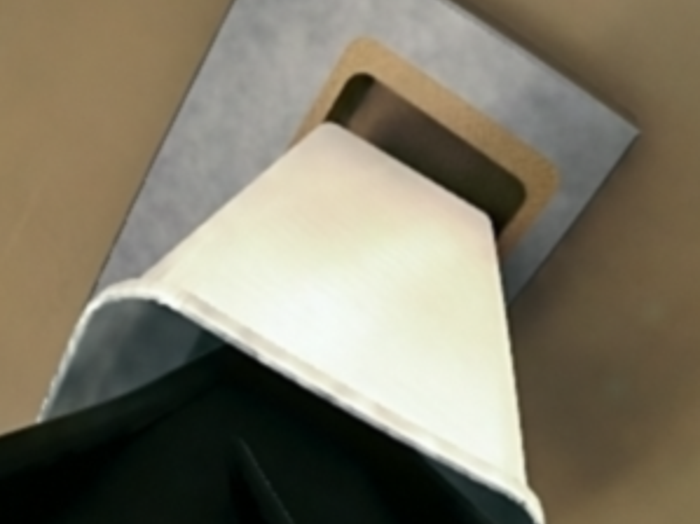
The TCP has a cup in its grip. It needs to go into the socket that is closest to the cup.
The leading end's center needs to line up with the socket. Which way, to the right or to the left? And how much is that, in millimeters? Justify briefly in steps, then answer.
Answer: Leading end at (322, 306), socket at (347, 270)
Gap along the axis ≈ 7.6 mm
Pushed straight in, it lands at (333, 295)
Its miss has a component of 13.2 px to the left
Scale that way ≈ 3.87 px/mm
Offset = 13.2 / 3.87 = 3.4 mm
Final answer: 3.4 mm right

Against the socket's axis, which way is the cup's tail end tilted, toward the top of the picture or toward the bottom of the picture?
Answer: down

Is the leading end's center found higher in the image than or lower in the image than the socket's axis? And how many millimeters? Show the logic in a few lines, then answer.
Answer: Leading end at (322, 306), socket at (347, 270)
Gap along the axis ≈ 7.6 mm
Pushed straight in, it lands at (333, 295)
Its miss has a component of 27.2 px toward the bottom of the picture
Scale that way ≈ 3.82 px/mm
Offset = 27.2 / 3.82 = 7.1 mm
Final answer: 7.1 mm lower

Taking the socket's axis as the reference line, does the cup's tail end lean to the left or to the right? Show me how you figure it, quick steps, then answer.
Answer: Leading end at (322, 306)
30 mm back along its center line: (292, 374)
If it were straight, that would be at (265, 358)
The difference has a component of 25.6 px to the right
At about 4.57 px/mm, that's 25.6 / 4.57 = 5.6 mm
Its tail end leans asin(5.6 / 30) = 11° that way, so its leading end points to the left
Final answer: right
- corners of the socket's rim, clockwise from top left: (356, 65), (534, 189), (338, 440), (199, 330)
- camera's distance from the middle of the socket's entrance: 17.5 cm
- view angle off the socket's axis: 28°
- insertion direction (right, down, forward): [0.40, -0.19, 0.90]
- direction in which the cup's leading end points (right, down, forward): [0.22, -0.29, 0.93]
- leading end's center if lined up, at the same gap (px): (336, 280)
